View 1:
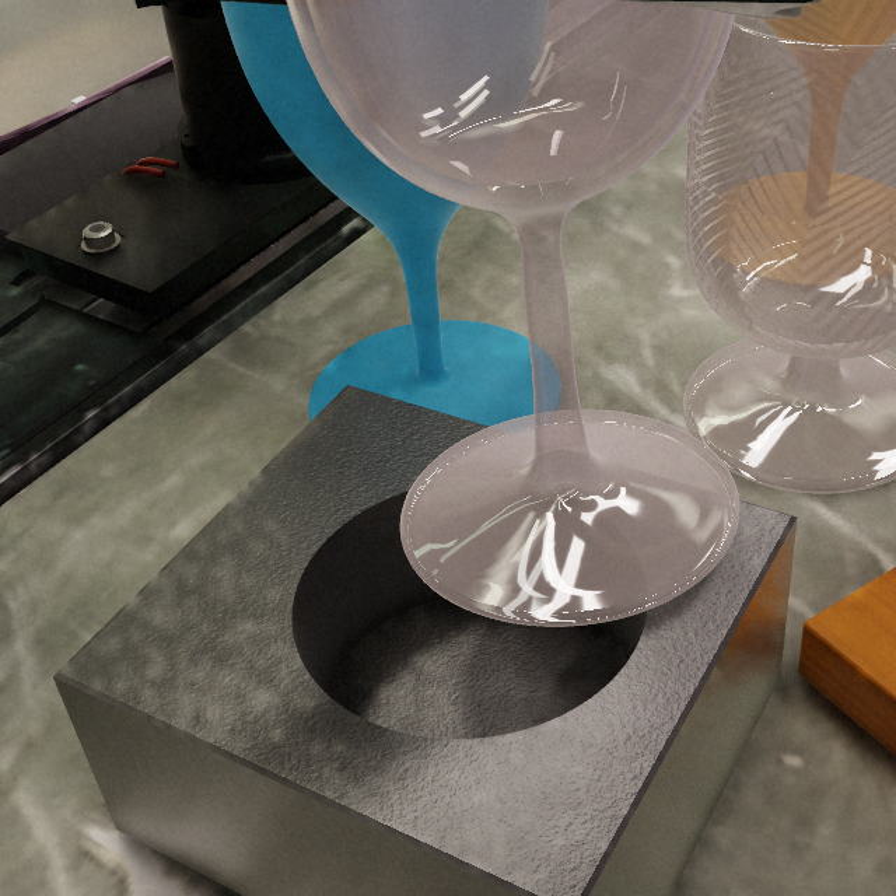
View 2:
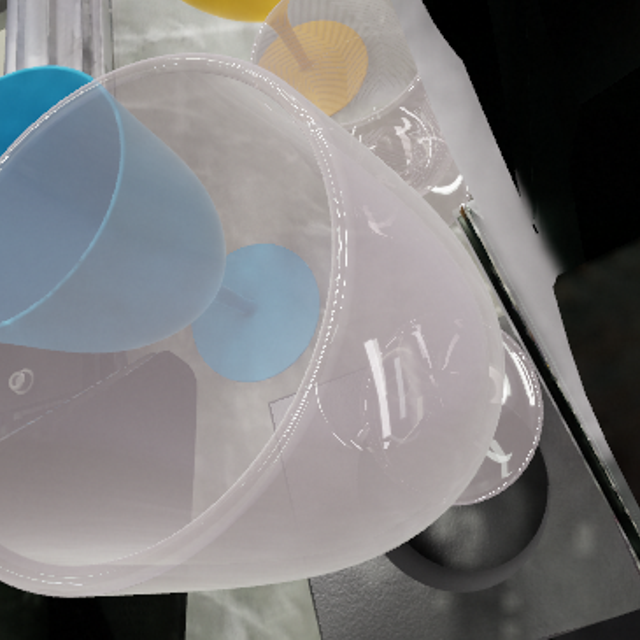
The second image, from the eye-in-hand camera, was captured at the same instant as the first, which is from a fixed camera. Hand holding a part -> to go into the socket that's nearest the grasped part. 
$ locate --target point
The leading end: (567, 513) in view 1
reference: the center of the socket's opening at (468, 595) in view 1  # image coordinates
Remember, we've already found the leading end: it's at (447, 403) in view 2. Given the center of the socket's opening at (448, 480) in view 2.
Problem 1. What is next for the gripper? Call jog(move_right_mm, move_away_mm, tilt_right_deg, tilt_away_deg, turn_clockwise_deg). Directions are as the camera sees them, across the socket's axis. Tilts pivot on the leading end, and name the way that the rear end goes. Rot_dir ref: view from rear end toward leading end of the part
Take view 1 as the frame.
jog(-20.9, -16.2, 2, -4, 0)
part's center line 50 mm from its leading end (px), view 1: (546, 296)
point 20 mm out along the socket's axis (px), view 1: (459, 520)
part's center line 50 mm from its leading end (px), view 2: (409, 389)
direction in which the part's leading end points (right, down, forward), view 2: [0.37, 0.36, 0.86]
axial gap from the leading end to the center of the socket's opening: 4.9 mm
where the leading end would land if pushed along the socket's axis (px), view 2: (448, 403)
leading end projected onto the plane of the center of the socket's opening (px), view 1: (568, 531)
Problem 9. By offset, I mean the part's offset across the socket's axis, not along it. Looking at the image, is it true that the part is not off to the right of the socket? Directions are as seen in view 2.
No
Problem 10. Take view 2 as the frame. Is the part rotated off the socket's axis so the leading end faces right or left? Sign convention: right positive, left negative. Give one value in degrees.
5
